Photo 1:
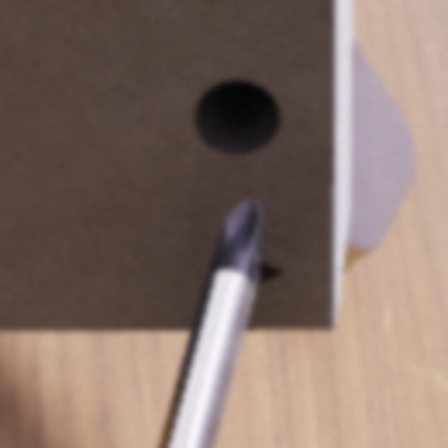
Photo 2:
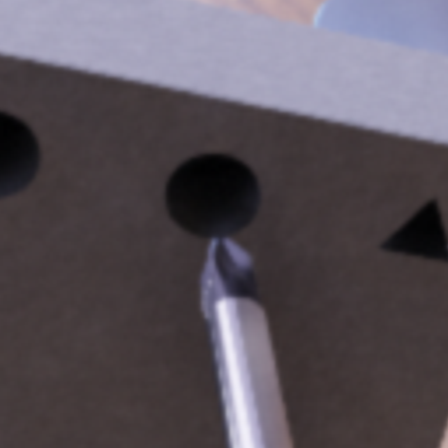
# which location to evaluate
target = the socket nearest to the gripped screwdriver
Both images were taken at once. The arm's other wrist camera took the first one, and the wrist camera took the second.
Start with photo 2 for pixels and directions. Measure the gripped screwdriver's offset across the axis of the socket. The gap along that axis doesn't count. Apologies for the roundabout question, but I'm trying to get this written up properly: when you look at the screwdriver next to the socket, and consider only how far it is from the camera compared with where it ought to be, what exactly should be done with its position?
Move it farther from the camera
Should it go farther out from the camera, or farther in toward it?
Farther out from the camera, 4.1 mm.
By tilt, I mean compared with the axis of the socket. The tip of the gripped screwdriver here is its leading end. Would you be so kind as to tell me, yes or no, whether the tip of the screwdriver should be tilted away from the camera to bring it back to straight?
Yes
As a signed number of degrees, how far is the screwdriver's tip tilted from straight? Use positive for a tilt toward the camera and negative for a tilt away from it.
+6°
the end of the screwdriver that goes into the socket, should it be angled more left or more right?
right
